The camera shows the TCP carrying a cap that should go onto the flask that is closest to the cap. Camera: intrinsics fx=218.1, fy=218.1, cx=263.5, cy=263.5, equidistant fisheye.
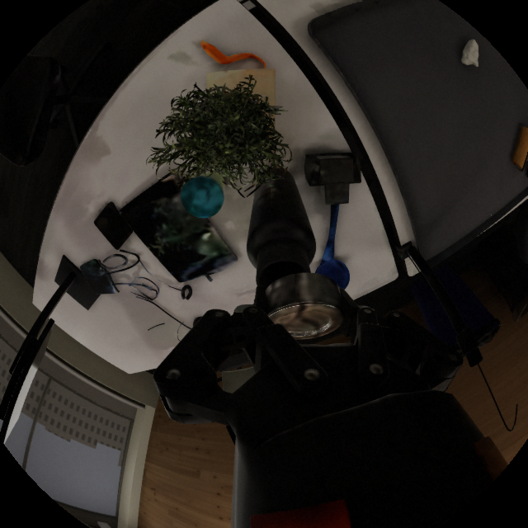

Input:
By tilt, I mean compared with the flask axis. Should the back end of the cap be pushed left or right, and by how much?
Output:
Right, 2.1°
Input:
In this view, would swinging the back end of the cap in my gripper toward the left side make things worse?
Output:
Yes
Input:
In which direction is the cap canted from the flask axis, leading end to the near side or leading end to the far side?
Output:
Near side
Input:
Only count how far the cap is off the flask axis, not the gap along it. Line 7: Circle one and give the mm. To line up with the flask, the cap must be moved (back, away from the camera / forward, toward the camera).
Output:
Back, away from the camera, 8.2 mm
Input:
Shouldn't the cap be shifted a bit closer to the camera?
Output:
No
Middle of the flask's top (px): (283,280)
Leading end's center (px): (302,296)
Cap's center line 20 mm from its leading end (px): (304,320)
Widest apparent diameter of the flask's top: 56 px
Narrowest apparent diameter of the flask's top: 41 px
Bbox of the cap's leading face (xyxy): [263, 271, 339, 314]
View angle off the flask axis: 43.3 deg
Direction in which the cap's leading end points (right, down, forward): [0.02, -0.74, 0.67]
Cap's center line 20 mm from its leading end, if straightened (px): (305,317)
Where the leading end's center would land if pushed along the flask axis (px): (298,271)
